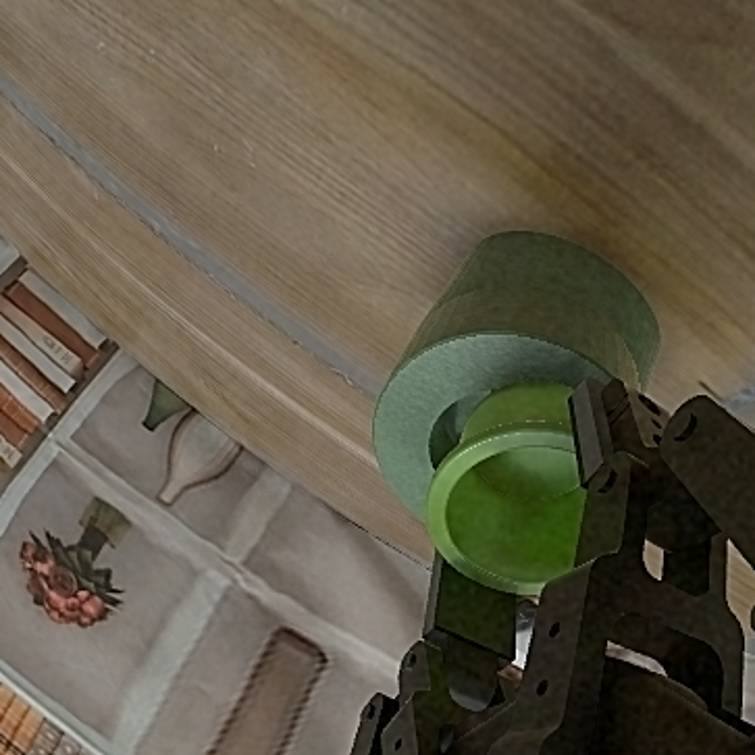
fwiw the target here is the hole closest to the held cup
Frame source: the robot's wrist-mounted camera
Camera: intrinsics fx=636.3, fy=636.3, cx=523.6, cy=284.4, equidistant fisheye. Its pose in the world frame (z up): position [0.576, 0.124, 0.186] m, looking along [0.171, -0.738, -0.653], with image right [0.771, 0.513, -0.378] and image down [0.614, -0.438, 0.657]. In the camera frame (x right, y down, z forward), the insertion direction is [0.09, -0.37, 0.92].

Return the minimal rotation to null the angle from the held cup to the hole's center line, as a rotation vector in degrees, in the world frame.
[6, -1, 1]
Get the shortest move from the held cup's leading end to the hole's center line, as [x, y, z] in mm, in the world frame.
[-0.7, -11.4, 6.0]
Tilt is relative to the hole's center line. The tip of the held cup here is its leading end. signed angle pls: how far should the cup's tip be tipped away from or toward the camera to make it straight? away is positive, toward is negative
-4°
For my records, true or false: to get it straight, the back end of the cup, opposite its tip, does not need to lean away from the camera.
False
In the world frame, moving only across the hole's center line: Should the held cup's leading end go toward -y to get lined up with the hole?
yes
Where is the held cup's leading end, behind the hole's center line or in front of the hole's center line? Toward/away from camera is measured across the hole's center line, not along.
in front
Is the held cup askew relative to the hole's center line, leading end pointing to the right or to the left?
left
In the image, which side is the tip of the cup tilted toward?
Left
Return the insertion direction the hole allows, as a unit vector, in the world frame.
[0.00, -0.47, -0.88]
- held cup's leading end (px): (534, 442)
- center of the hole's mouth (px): (506, 457)
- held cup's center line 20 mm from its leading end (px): (534, 484)
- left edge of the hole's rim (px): (428, 443)
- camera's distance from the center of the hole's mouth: 19.0 cm
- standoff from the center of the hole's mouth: 4.8 mm
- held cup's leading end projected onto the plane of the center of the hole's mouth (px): (536, 432)
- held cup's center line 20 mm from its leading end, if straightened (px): (528, 487)
